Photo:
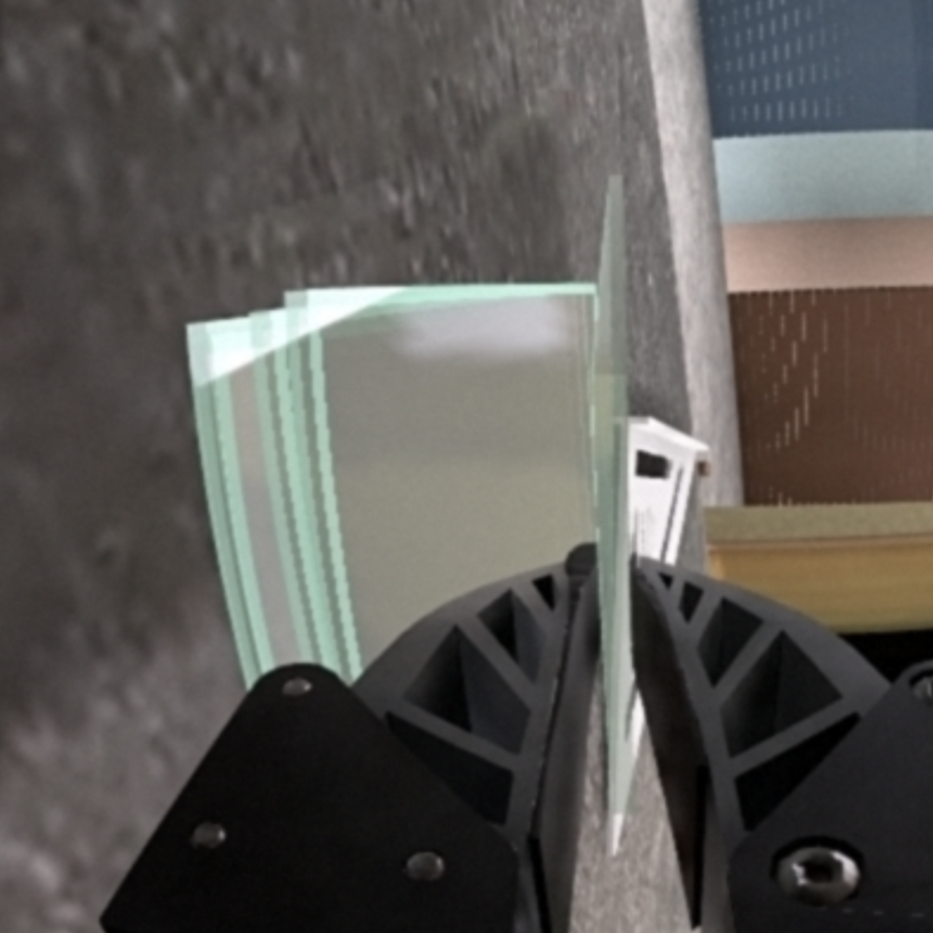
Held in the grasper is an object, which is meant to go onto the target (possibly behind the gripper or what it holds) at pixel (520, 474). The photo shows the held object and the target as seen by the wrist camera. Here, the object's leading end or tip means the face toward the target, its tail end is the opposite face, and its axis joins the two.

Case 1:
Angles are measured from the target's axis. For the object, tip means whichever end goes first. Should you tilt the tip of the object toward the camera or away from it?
away

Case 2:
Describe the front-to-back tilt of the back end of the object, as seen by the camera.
Leaning away from the camera

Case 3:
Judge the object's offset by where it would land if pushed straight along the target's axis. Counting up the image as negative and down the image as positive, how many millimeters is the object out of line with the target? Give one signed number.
-13 mm

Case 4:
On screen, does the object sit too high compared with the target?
Yes
